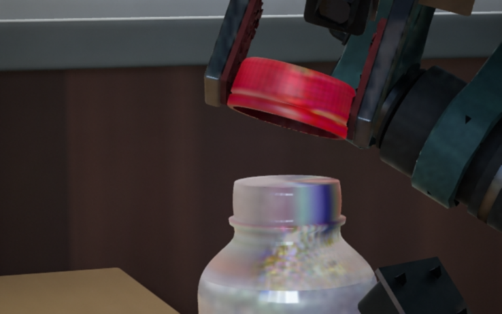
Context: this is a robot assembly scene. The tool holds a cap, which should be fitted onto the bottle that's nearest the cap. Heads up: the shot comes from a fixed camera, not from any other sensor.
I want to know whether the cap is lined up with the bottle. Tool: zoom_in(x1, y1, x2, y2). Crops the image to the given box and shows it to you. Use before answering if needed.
zoom_in(190, 20, 410, 240)
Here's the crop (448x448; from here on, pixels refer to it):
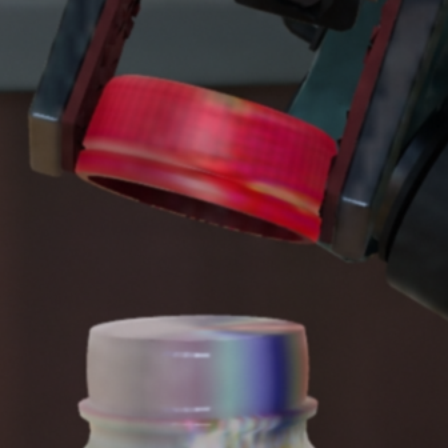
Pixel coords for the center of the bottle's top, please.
(197, 328)
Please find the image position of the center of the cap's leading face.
(195, 208)
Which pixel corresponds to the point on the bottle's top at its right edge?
(306, 327)
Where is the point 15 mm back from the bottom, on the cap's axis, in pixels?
(220, 120)
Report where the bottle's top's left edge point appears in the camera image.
(87, 329)
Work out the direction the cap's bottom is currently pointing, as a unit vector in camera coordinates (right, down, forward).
[-0.28, 0.96, -0.06]
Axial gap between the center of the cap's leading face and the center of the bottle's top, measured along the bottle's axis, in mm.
20 mm
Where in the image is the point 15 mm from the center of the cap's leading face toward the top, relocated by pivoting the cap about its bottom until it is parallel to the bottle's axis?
(194, 116)
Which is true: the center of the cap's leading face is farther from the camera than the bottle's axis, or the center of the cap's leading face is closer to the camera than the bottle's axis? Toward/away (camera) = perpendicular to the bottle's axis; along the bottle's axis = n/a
Closer
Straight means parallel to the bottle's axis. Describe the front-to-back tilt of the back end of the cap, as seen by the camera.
Leaning away from the camera
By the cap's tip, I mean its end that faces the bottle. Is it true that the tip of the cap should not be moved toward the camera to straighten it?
Yes
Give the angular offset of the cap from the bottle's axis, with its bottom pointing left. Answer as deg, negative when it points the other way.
17
